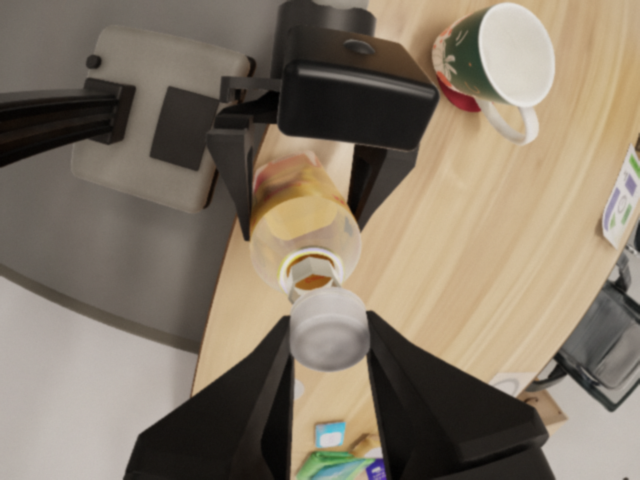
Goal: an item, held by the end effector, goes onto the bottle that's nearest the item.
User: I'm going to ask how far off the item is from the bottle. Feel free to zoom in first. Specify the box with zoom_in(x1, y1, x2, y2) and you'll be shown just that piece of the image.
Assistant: zoom_in(250, 220, 400, 370)
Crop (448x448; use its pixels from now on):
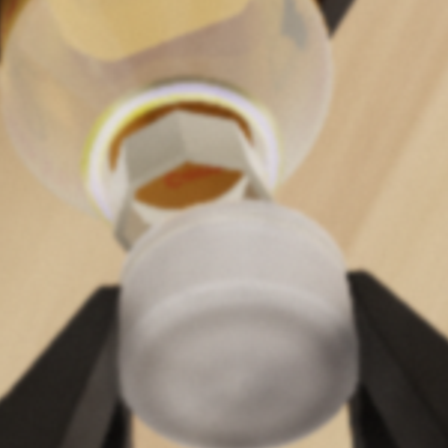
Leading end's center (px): (234, 294)
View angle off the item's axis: 40°
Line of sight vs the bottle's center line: 36°
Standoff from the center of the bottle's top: 17 mm
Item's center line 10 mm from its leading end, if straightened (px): (247, 346)
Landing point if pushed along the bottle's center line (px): (215, 220)
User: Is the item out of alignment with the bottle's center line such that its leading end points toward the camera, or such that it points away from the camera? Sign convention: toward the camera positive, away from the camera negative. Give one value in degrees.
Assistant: -1
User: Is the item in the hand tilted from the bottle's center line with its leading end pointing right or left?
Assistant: Right
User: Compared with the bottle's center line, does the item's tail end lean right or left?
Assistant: Left
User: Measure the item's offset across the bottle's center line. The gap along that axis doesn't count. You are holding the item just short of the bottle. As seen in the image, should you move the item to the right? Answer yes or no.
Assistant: No
